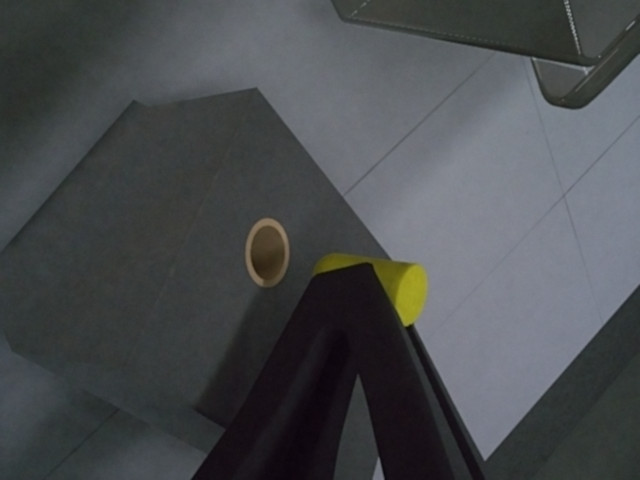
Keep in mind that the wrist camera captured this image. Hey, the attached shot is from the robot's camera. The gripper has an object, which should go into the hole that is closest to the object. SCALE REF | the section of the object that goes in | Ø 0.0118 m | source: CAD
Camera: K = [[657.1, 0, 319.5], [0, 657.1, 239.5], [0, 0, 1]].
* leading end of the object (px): [317, 272]
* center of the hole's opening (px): [268, 252]
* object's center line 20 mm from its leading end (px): [393, 291]
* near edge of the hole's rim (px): [250, 252]
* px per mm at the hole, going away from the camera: 2.6
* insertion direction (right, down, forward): [-0.82, 0.01, 0.57]
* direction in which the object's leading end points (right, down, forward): [-0.79, -0.16, 0.58]
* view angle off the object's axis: 55°
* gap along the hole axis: 15.1 mm
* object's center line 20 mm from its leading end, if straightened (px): [396, 274]
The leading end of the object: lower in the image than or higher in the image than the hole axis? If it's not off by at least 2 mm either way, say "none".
lower
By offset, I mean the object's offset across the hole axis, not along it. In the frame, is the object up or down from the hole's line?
It's down from the line in the frame.
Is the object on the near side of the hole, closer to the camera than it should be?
Yes
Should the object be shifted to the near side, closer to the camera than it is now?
No
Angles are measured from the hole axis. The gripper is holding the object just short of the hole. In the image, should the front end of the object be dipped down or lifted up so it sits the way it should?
down
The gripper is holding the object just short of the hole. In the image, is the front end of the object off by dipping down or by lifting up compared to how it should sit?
up
